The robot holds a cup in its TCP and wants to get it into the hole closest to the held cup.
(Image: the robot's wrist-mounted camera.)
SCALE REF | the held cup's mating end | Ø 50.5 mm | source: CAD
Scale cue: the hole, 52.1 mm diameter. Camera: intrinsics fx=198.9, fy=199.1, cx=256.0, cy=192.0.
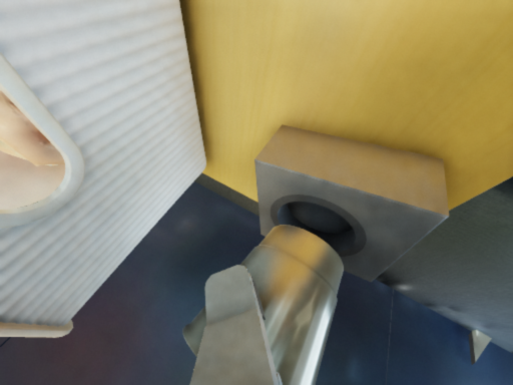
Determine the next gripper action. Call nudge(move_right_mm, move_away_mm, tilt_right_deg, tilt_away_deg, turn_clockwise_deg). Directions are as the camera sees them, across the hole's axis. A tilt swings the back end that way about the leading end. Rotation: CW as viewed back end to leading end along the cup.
nudge(-0.1, 0.1, 6, -2, 0)
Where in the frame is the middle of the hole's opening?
[313, 228]
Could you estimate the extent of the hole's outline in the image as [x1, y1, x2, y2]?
[277, 201, 355, 251]
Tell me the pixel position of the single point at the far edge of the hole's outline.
[306, 245]
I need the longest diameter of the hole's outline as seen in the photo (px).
82
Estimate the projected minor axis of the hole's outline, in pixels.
43
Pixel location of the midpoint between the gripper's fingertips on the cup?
[252, 303]
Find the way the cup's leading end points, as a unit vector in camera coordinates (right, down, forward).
[0.56, -0.67, 0.49]
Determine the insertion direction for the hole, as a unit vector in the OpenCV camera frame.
[0.46, -0.69, 0.56]
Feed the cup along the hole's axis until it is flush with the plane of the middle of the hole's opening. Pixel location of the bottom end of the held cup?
[313, 228]
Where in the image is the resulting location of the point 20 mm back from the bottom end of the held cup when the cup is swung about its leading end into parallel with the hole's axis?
[293, 278]
